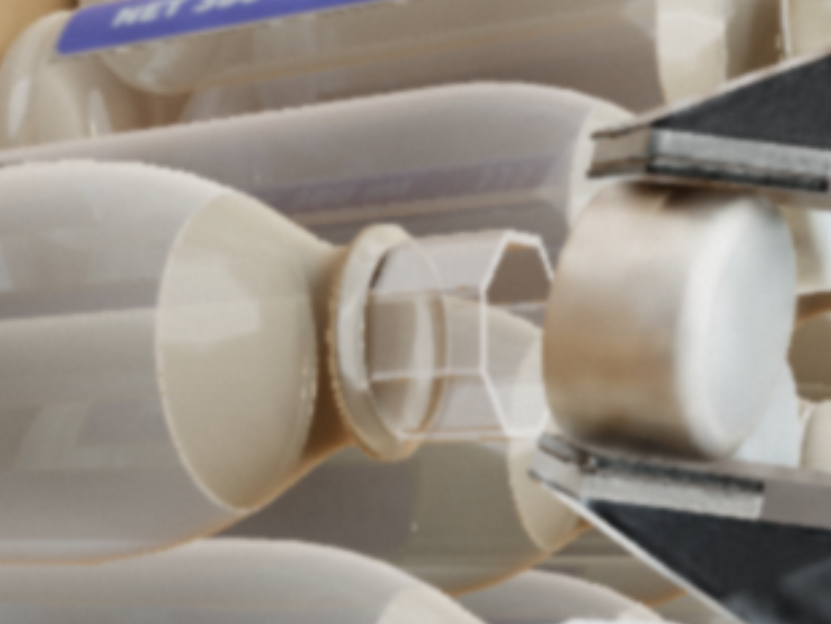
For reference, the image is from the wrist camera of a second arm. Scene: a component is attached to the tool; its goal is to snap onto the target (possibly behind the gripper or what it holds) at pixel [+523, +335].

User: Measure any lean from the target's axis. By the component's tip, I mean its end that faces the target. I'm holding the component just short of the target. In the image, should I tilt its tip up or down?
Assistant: Down
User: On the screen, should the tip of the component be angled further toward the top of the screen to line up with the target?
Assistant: No
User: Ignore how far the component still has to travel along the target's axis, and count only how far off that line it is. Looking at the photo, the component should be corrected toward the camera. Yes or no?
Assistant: Yes
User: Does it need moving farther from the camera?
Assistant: No.
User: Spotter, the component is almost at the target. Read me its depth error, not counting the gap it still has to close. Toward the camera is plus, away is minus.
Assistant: -3 mm
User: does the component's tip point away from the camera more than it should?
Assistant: yes
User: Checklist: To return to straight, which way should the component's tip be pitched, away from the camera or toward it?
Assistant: The tip should be pitched 4° toward the camera.
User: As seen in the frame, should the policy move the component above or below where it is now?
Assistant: Below
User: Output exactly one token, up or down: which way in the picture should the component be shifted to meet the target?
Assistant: down
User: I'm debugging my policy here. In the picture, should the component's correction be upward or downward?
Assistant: Downward
